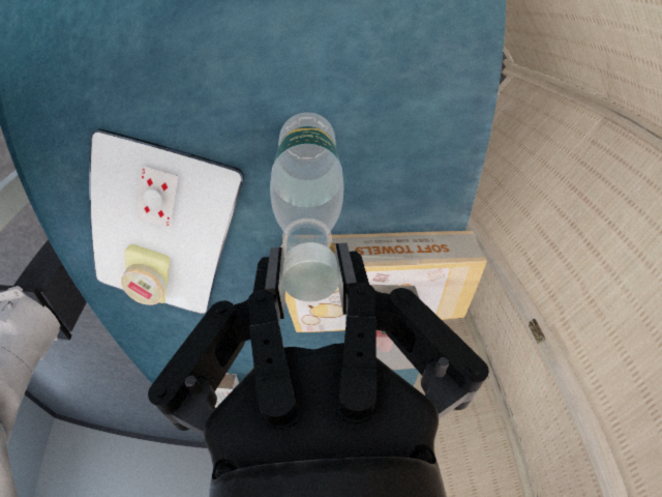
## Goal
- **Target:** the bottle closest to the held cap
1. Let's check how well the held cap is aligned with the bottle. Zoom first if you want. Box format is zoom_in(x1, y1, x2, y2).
zoom_in(270, 200, 380, 310)
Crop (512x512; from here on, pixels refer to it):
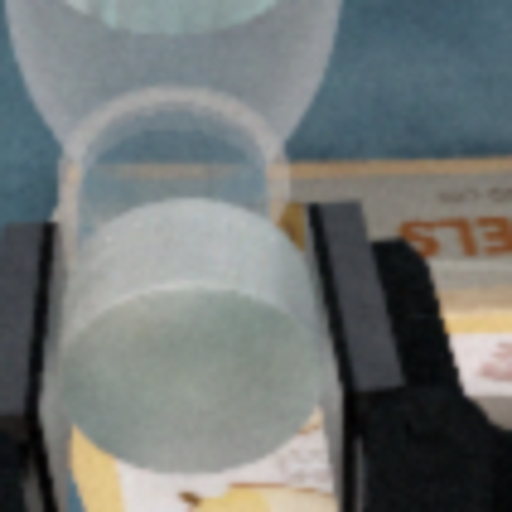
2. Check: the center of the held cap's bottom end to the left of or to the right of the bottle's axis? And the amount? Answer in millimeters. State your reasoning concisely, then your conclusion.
Leading end at [188, 296], bottle at [175, 270]
Gap along the axis ≈ 2.9 mm
Pushed straight on, it lands at [187, 280]
Its miss has a component of 12.7 px to the right
Scale that way ≈ 7.97 px/mm
Offset = 12.7 / 7.97 = 1.6 mm
=> 1.6 mm right
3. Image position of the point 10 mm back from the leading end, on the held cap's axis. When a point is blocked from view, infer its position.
[190, 350]
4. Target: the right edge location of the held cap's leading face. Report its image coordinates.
[310, 293]
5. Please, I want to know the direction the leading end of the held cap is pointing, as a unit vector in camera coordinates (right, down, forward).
[-0.07, -0.61, 0.79]
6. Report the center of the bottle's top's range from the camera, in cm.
18.4 cm
